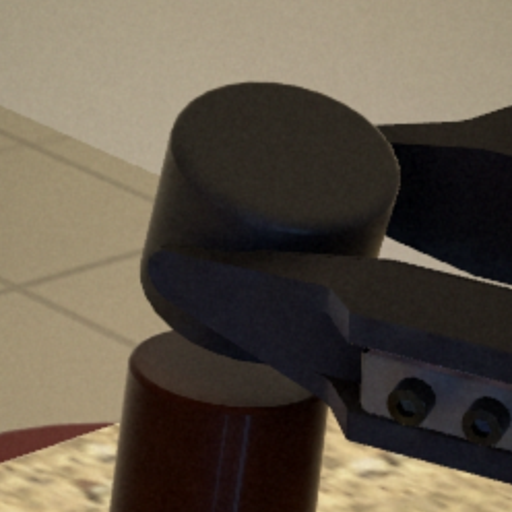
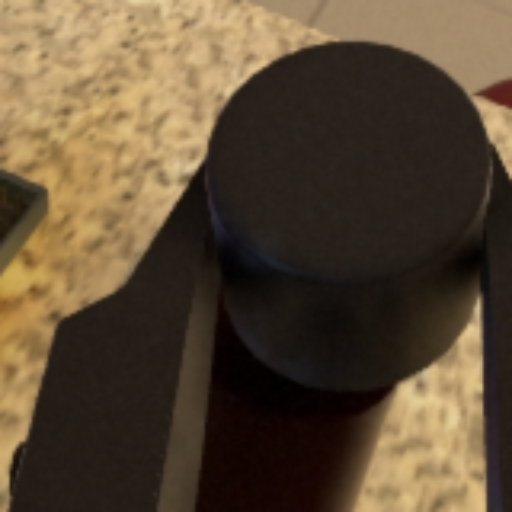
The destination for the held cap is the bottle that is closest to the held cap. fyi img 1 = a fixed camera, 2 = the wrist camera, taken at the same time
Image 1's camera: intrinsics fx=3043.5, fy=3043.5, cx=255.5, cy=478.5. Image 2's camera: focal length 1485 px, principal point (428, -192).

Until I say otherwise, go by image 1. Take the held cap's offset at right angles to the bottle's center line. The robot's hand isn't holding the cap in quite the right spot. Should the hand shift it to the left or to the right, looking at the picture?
It should shift it to the left.

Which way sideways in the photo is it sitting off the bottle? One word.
right

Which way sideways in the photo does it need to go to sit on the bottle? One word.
left

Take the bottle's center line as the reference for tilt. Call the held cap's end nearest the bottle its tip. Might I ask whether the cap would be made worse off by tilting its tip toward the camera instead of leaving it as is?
No

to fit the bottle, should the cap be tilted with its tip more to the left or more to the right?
right

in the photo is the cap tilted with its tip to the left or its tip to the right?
left

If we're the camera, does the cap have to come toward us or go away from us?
toward us

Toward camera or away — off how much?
3.8 mm away from the camera.

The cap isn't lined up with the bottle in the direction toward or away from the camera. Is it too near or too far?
Too far
